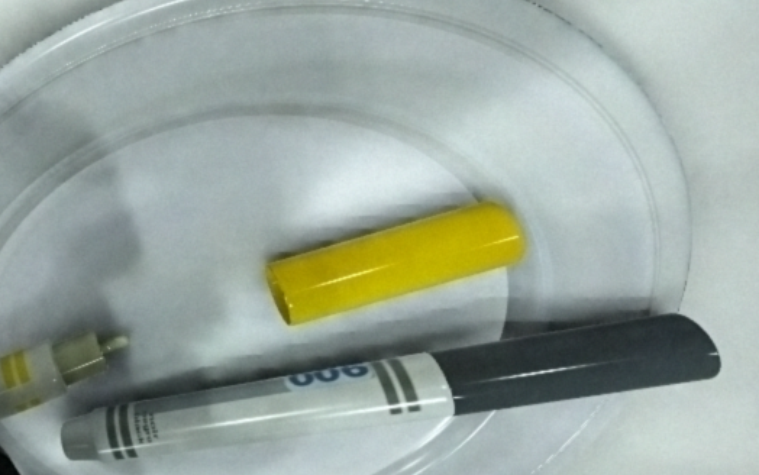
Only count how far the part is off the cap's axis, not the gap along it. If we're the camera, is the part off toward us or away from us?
away from us
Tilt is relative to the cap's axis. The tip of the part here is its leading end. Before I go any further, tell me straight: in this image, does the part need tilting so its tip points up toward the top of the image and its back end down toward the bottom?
No
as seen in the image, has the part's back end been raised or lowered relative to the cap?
it's been lowered.
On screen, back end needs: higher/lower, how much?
Higher, 5°
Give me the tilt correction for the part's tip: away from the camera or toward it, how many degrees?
Toward the camera, 7°
